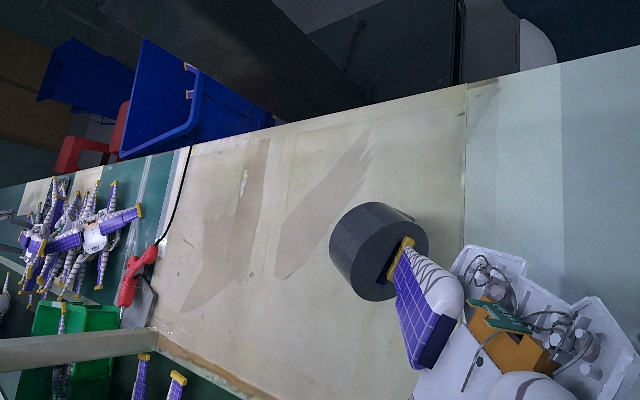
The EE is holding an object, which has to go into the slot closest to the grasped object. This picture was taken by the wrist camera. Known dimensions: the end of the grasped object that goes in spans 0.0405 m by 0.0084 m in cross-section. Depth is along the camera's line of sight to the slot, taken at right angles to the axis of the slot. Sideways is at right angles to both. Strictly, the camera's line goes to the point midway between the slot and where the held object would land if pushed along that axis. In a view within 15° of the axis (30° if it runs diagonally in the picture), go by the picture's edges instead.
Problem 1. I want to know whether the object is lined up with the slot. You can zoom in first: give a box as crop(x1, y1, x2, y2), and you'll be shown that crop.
crop(320, 150, 570, 400)
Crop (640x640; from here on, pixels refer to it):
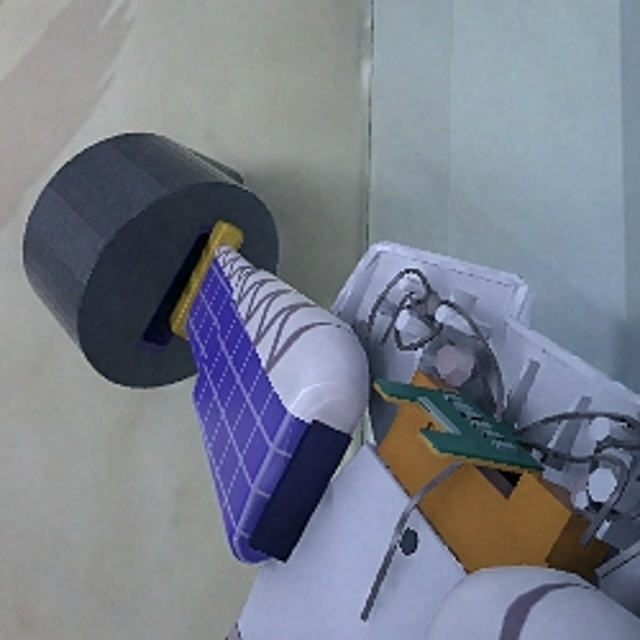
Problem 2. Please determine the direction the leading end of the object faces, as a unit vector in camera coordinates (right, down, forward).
[0.07, -0.11, 0.99]
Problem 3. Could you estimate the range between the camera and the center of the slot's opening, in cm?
30.5 cm
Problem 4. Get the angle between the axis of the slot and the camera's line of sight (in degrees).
48°
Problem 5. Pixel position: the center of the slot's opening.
(183,290)
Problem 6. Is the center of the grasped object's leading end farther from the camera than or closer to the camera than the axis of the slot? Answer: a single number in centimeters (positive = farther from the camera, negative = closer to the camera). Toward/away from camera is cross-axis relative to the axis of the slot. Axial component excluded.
-0.95
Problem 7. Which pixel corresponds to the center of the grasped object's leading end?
(203,275)
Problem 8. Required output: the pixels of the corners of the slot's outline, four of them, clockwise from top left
(201,231), (227,240), (166,346), (139,340)
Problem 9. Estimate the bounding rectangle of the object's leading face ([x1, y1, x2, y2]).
[166, 218, 239, 332]
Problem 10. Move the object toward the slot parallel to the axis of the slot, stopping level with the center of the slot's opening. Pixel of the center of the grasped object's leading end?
(185,260)
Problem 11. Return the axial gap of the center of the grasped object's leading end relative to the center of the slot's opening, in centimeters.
1.04 cm
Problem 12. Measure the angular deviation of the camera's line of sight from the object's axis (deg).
19°
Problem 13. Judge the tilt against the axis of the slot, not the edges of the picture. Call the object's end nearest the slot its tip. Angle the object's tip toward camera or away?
toward
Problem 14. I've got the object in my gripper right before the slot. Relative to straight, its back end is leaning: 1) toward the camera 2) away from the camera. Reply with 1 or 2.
1
